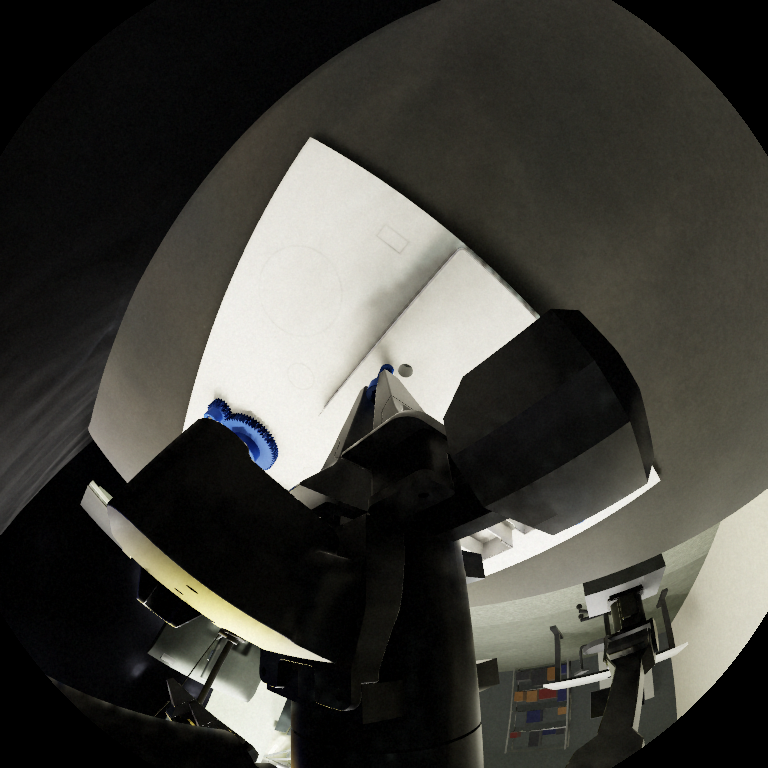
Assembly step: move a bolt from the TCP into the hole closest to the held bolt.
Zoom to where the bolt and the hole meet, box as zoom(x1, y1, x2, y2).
zoom(350, 320, 450, 420)
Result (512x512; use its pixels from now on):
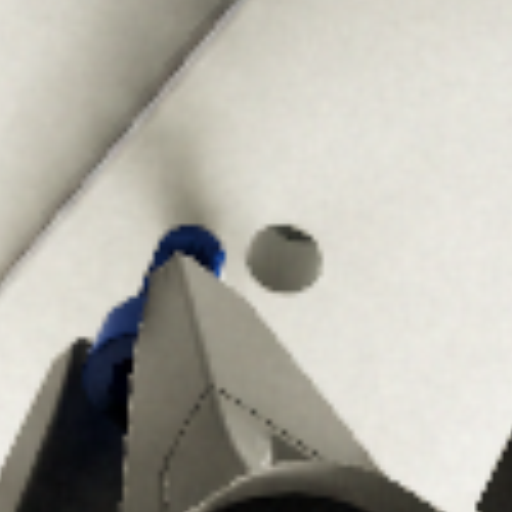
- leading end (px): x=191, y=254
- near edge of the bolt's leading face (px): x=202, y=225
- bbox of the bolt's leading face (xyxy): [157, 223, 225, 284]
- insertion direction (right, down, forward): [0.22, -0.48, 0.85]
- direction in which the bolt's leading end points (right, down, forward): [0.18, -0.51, 0.84]
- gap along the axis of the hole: 2.0 mm
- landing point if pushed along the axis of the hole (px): x=194, y=246
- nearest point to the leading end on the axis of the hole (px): x=280, y=267
